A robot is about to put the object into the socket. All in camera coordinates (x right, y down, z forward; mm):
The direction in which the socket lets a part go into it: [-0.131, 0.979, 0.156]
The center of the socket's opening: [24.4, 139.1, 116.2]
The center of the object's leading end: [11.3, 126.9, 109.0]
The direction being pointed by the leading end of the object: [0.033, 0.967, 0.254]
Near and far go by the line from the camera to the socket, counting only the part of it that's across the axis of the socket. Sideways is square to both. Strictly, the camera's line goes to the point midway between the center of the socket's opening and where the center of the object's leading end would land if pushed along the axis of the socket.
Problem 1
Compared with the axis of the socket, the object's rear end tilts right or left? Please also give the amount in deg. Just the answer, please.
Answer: 6.5 deg left
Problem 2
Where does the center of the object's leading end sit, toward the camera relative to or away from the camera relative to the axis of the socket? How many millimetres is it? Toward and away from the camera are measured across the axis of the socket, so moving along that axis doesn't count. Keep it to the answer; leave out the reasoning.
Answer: 10.3 mm toward
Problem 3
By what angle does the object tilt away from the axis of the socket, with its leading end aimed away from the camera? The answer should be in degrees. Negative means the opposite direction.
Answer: 8.9
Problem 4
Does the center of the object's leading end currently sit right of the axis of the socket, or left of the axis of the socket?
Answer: Left
